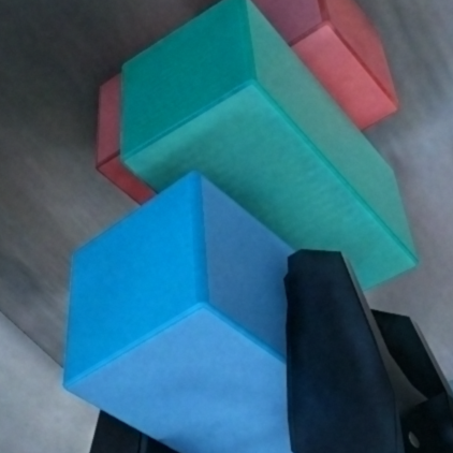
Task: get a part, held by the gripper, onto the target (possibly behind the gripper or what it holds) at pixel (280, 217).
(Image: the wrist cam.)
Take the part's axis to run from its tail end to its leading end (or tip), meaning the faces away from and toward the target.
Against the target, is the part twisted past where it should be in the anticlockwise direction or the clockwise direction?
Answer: anticlockwise
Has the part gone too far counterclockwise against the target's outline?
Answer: Yes
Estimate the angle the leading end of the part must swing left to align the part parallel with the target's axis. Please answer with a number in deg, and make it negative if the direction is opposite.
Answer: 0
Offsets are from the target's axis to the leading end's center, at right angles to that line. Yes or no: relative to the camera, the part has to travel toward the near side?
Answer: Yes
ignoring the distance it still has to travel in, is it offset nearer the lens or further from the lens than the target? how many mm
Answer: further from the lens, 2.5 mm
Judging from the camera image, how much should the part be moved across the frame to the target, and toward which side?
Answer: 7.6 mm toward the right
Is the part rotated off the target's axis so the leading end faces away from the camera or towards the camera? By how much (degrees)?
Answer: 1° away
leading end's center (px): [247, 297]
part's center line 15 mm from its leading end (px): [254, 364]
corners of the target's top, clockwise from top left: [114, 160], [254, 76], [423, 267], [299, 325]
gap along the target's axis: 16.5 mm
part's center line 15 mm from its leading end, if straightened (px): [254, 365]
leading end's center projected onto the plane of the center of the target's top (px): [241, 230]
